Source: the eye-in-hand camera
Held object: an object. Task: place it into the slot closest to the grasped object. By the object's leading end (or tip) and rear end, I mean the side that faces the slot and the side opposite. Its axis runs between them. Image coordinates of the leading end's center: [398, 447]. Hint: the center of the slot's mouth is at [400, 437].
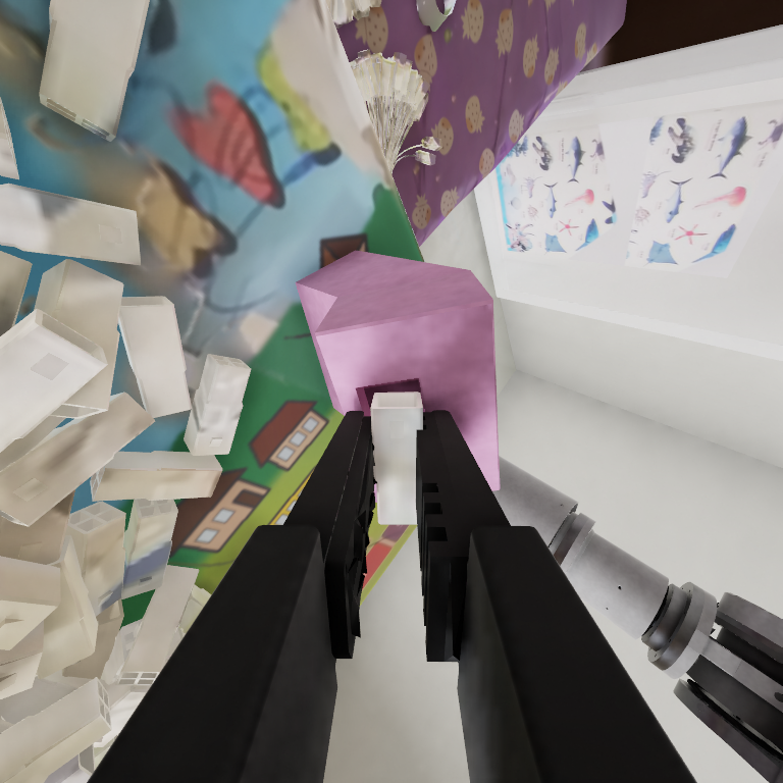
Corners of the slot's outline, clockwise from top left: [355, 387], [418, 377], [437, 477], [385, 483]
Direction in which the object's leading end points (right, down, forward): [0.03, -0.31, 0.95]

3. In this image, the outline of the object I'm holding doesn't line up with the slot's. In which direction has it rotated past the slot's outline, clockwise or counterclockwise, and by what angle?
Clockwise, 10°.

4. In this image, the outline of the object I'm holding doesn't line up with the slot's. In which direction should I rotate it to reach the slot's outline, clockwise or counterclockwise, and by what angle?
Counterclockwise, 10°.

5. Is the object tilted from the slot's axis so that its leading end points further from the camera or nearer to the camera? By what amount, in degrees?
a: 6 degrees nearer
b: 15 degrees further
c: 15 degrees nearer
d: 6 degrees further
b

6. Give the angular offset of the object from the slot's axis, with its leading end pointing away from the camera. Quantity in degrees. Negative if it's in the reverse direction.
15

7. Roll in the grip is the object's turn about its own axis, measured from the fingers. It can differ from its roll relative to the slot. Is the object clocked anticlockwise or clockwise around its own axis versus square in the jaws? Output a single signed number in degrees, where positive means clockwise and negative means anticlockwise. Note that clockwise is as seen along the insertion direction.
-1
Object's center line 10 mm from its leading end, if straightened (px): [397, 482]
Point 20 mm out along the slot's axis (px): [398, 511]

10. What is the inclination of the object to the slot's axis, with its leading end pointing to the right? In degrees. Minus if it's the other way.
-1
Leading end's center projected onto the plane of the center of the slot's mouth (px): [398, 437]
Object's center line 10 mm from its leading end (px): [397, 472]
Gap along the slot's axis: 3.5 mm

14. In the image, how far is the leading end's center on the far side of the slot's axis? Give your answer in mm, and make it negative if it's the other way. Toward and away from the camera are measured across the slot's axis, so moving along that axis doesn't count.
0.0
